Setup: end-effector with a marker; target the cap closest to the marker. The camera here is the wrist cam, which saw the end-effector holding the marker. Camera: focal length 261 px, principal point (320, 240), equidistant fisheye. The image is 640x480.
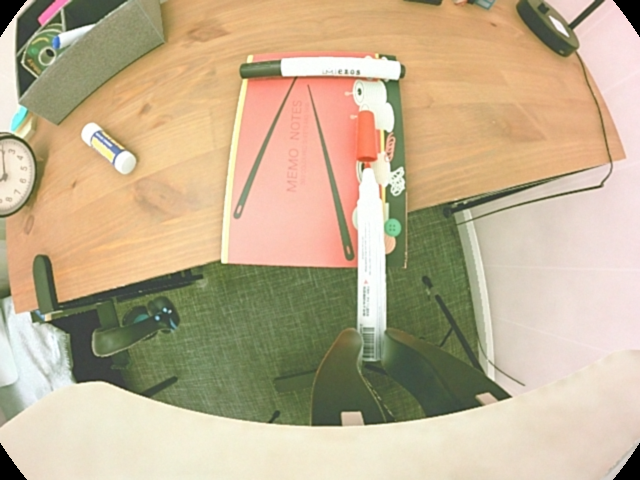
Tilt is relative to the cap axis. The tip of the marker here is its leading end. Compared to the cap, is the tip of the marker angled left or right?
Left.
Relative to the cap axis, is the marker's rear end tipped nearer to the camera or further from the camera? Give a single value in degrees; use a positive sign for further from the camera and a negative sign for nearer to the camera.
-15
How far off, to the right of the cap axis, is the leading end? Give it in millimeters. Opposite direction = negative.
+1
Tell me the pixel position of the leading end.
(367, 163)
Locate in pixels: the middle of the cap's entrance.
(366, 159)
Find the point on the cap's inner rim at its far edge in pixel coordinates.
(366, 162)
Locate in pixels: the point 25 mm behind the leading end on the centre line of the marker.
(369, 196)
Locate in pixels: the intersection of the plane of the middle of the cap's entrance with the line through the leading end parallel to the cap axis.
(367, 160)
